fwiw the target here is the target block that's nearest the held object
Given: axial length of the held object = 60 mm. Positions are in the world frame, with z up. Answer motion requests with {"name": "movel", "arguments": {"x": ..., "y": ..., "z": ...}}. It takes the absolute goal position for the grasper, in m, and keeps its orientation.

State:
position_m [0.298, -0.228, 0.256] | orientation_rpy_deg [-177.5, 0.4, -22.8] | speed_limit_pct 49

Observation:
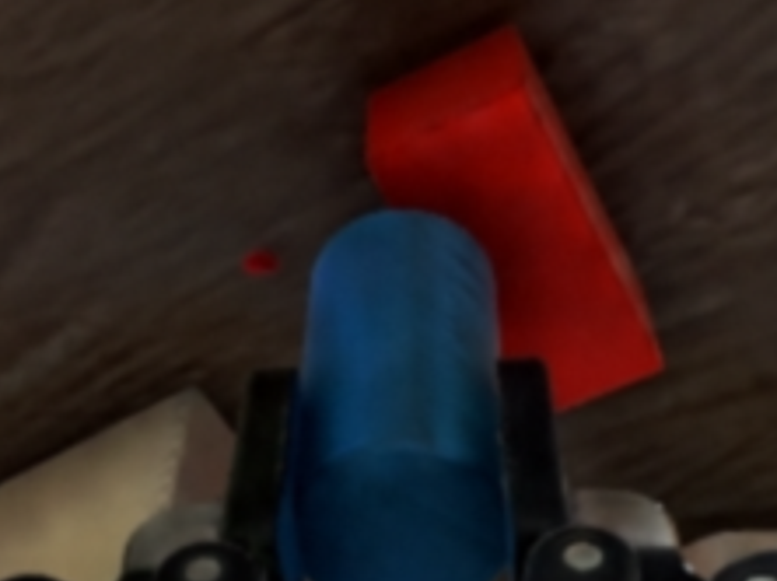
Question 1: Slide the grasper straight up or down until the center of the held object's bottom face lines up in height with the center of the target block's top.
{"name": "movel", "arguments": {"x": 0.298, "y": -0.228, "z": 0.250}}

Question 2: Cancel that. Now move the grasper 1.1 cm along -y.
{"name": "movel", "arguments": {"x": 0.298, "y": -0.239, "z": 0.256}}
